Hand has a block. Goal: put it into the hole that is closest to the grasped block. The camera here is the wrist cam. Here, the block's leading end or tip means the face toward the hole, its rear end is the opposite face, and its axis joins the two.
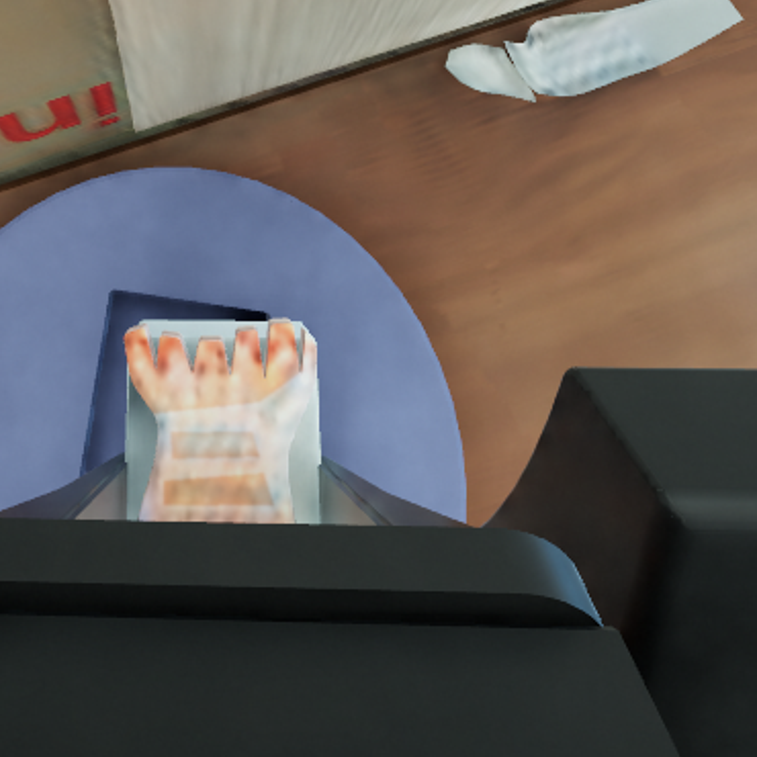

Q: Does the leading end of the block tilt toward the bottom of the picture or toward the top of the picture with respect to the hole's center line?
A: Up

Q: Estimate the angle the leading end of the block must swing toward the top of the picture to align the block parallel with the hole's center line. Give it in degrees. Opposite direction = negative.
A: -5

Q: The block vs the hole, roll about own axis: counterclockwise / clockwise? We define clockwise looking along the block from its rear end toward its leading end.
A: Counterclockwise

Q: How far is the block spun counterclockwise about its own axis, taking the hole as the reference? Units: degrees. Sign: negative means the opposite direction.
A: +8

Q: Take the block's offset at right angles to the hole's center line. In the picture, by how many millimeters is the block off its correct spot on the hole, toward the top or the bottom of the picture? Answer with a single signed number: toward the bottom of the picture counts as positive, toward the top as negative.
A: +2 mm

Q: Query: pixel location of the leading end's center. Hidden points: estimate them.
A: (222, 488)

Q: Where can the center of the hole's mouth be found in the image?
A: (169, 462)

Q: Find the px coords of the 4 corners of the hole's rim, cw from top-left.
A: (110, 288), (271, 313), (237, 664), (53, 632)

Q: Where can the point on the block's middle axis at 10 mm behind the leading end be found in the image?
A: (222, 507)

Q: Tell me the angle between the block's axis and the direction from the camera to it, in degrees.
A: 19 deg

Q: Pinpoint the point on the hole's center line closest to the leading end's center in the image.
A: (167, 477)

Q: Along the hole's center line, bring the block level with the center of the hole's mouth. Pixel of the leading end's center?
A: (220, 472)

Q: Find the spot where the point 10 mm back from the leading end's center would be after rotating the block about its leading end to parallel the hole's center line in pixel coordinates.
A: (224, 503)
